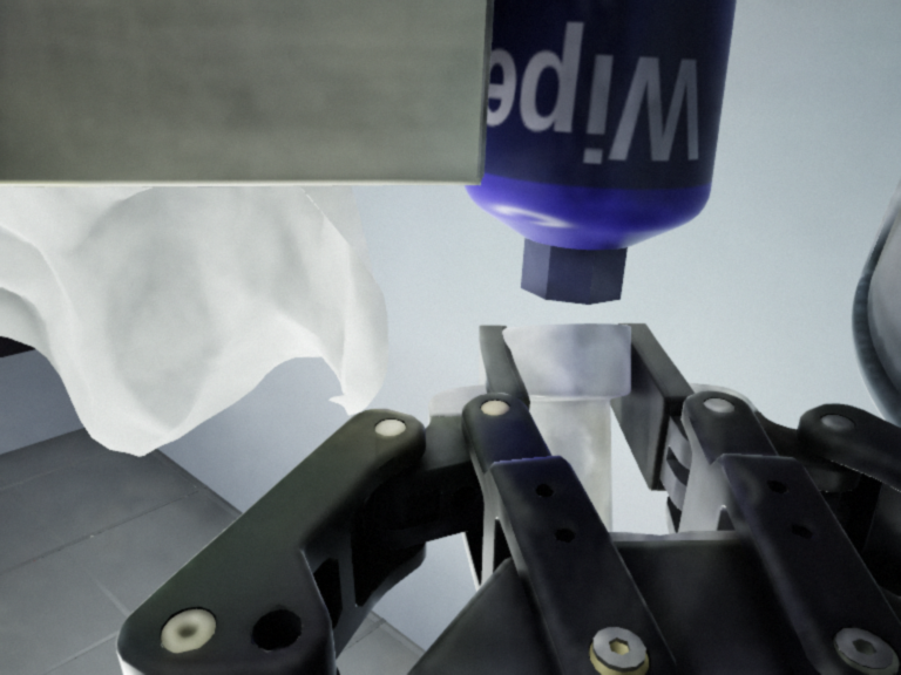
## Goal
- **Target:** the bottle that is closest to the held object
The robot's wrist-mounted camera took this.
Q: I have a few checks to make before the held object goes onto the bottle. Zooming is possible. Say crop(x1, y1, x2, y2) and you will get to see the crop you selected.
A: crop(410, 210, 710, 510)
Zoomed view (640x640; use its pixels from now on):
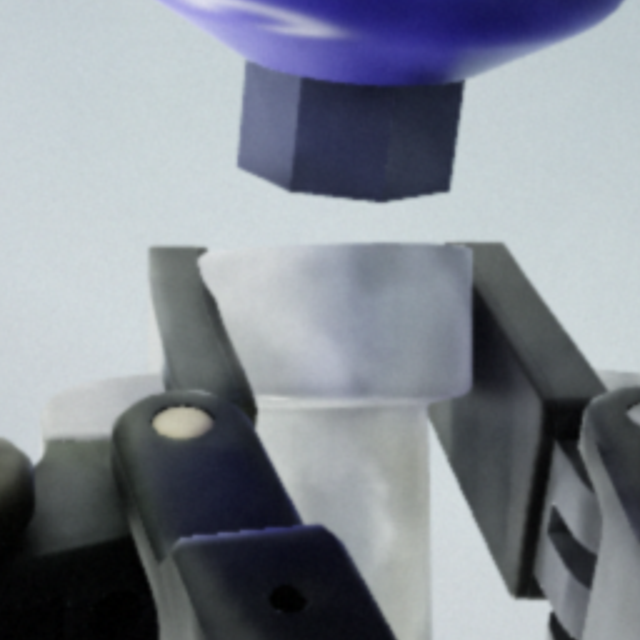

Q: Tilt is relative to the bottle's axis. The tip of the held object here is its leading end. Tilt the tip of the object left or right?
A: Right

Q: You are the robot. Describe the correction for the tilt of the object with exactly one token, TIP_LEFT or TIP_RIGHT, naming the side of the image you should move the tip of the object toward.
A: TIP_RIGHT

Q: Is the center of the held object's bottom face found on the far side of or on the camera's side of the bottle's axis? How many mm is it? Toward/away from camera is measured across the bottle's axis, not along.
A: camera's side, 0.5 mm

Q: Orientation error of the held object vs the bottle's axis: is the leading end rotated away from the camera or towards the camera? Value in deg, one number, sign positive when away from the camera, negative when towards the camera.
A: 23.4

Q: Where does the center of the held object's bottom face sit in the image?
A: [333, 252]

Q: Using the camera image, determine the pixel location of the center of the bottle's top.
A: [346, 167]

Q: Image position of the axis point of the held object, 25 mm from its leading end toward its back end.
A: [339, 490]

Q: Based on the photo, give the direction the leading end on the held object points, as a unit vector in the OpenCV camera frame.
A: [-0.02, -1.00, 0.05]

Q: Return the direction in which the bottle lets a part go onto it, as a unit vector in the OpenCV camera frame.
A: [0.05, -0.93, -0.36]

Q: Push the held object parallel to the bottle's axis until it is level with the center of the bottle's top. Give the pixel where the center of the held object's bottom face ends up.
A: [343, 168]

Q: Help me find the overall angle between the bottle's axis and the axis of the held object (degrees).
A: 24.6 degrees
